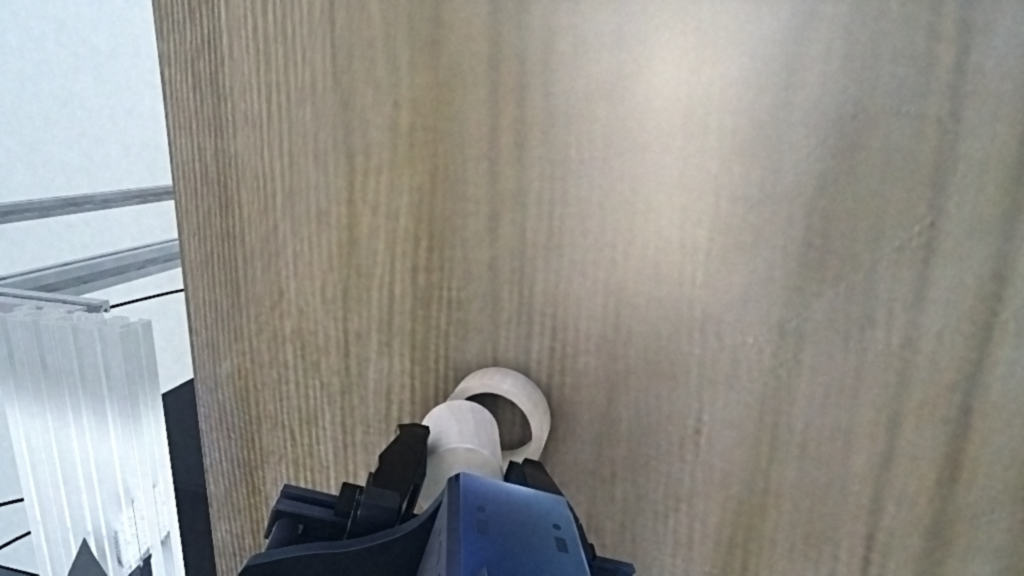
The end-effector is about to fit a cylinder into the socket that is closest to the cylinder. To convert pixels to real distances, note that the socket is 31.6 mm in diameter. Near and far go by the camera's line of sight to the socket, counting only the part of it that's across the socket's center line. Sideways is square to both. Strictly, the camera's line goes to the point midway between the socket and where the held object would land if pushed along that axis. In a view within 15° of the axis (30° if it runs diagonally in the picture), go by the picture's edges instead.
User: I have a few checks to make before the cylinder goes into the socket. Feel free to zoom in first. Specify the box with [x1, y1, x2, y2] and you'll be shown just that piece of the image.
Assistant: [410, 326, 660, 576]
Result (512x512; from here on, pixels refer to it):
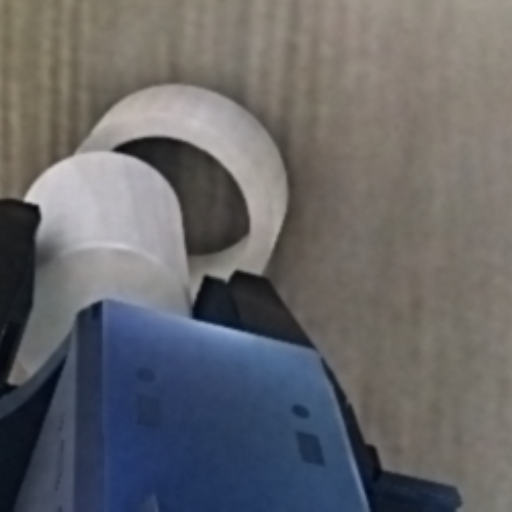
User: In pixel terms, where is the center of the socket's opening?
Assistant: (164, 217)
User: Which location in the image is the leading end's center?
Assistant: (100, 223)
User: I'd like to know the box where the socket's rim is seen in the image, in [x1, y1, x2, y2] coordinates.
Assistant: [83, 137, 249, 294]
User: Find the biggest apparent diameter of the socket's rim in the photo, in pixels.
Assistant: 174 px
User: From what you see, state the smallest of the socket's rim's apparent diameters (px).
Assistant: 149 px
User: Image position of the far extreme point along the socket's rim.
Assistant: (125, 279)
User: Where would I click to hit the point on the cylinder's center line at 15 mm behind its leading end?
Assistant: (100, 270)
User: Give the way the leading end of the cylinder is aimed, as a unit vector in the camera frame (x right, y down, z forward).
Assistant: [-0.09, -0.29, 0.95]
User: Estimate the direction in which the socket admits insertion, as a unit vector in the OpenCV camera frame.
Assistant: [0.24, -0.25, 0.94]
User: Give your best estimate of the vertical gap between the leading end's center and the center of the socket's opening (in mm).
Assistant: 9.6 mm
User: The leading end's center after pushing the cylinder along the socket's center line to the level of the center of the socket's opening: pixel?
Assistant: (117, 198)
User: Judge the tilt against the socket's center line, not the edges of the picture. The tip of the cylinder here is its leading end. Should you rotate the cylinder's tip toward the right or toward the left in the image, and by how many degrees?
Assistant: Toward the right, 17°
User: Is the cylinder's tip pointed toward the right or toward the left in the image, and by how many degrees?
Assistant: Toward the left, 17°
